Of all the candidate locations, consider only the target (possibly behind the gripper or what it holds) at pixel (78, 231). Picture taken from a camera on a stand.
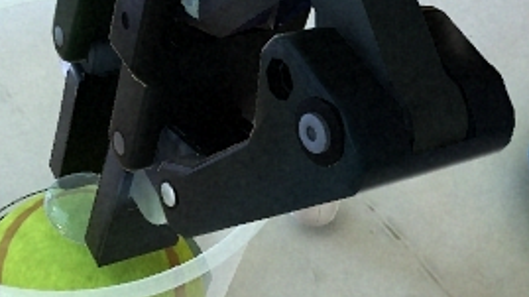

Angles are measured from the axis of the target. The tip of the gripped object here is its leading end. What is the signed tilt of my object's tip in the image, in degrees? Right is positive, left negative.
-17°
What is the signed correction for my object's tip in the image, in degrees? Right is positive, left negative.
17°
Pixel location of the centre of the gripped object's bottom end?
[84, 215]
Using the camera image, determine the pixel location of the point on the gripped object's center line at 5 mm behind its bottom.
[89, 202]
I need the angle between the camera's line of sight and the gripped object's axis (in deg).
42°
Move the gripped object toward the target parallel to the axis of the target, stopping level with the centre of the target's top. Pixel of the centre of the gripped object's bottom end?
[85, 232]
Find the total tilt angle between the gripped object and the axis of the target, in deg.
17°
